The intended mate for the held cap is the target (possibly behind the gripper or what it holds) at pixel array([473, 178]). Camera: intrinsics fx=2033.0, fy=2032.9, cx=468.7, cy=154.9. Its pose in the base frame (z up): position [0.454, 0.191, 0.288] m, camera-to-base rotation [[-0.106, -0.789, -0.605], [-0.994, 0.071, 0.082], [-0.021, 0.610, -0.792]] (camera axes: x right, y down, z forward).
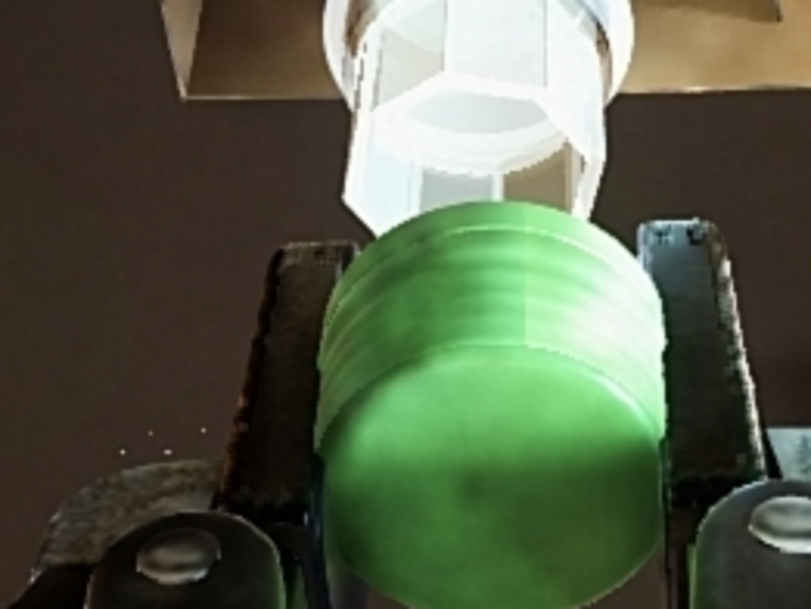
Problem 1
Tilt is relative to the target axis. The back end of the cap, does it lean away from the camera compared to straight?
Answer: No

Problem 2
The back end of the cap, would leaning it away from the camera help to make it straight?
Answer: Yes

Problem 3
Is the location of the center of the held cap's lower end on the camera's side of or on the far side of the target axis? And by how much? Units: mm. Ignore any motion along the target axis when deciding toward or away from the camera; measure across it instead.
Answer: far side, 6 mm

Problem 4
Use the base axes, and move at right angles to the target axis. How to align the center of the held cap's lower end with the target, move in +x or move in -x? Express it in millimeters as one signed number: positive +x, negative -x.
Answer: 6

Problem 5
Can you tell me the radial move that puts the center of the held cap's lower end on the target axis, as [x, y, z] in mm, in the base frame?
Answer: [6.4, 1.2, 0.0]

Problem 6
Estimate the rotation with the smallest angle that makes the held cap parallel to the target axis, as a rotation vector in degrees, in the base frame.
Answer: [-1, -6, 0]

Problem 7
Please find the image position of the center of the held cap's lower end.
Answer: (495, 344)

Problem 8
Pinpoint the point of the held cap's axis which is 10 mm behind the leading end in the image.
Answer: (494, 428)

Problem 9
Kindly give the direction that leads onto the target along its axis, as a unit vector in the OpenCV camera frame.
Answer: [0.02, -0.61, 0.79]

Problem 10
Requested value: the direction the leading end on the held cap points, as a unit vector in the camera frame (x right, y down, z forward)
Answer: [0.02, -0.52, 0.86]

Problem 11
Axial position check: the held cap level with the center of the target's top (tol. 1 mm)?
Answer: no

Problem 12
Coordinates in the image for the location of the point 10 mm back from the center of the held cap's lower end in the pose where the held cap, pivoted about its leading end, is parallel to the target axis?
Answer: (493, 440)

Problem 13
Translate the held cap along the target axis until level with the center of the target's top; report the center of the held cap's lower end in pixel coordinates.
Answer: (496, 239)
